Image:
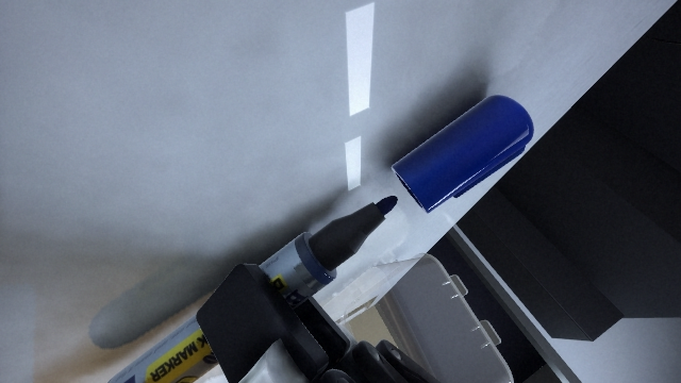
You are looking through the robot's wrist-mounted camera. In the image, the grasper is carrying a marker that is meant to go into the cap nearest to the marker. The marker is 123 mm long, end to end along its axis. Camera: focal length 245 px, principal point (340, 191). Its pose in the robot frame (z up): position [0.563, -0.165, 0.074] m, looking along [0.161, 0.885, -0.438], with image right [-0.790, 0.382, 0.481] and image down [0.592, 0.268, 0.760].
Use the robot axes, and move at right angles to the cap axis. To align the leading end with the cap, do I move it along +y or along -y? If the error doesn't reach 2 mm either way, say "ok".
-y

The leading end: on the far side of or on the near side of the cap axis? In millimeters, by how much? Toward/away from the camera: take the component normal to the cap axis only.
Unclear from this view: probably between 16.0 mm to the near side and 6.0 mm to the far side. I'd look again from closer, or from another side.

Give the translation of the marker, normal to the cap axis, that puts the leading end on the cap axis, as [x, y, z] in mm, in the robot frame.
[0.0, -2.9, 1.2]

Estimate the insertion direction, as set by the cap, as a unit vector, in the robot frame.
[-1.00, 0.00, 0.00]

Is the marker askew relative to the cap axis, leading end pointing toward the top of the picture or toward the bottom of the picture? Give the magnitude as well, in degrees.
Up, 1°

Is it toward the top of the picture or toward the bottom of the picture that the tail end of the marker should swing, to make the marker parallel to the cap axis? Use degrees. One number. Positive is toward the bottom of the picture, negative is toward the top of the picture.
-1
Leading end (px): (397, 197)
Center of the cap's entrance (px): (408, 189)
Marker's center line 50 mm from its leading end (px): (275, 287)
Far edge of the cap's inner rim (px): (407, 190)
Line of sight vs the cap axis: 87°
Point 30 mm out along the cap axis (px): (330, 245)
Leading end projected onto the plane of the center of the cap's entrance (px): (407, 189)
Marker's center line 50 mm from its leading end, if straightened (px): (279, 281)
